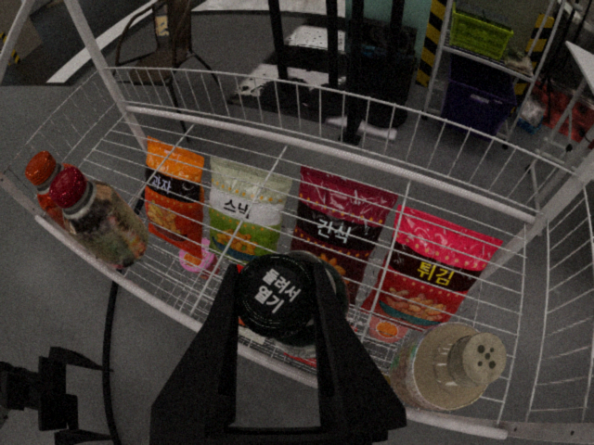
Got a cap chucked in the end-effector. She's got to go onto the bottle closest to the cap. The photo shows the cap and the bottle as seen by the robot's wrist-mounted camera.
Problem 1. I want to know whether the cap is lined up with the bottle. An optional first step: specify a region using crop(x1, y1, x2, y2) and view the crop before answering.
crop(170, 210, 350, 390)
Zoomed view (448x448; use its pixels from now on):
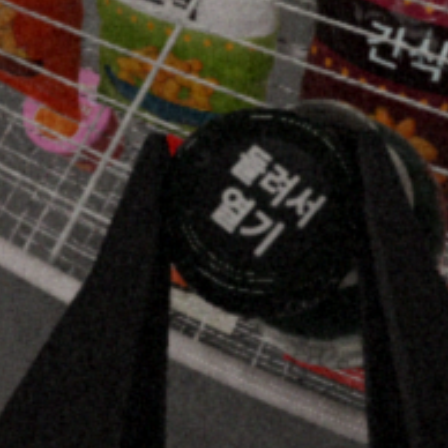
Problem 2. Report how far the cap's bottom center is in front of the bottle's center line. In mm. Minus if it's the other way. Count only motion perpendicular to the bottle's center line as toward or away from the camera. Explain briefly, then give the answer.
Bottom at [262, 223], bottle at [315, 164]
Gap along the axis ≈ 12.2 mm
Pushed straight on, it lands at [270, 238]
Its miss has a component of 56.8 px toward the viewer
Scale that way ≈ 4.49 px/mm
Offset = 56.8 / 4.49 = 12.7 mm
=> 12.7
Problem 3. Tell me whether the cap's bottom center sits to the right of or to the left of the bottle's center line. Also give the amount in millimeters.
left, 14.0 mm
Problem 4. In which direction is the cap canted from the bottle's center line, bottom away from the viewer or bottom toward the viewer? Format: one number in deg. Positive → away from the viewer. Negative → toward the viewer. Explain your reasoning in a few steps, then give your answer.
Bottom at [262, 223]
10 mm back along its center line: [262, 209]
If it were straight, that would be at [255, 209]
The difference has a component of 2.4 px toward the viewer
At about 5.24 px/mm, that's 2.4 / 5.24 = 0.5 mm
Its tail end leans asin(0.5 / 10) = 3° that way, so its bottom points away from the viewer
=> 3
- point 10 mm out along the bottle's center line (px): [312, 147]
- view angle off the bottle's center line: 20°
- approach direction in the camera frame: [0.07, 0.50, 0.87]
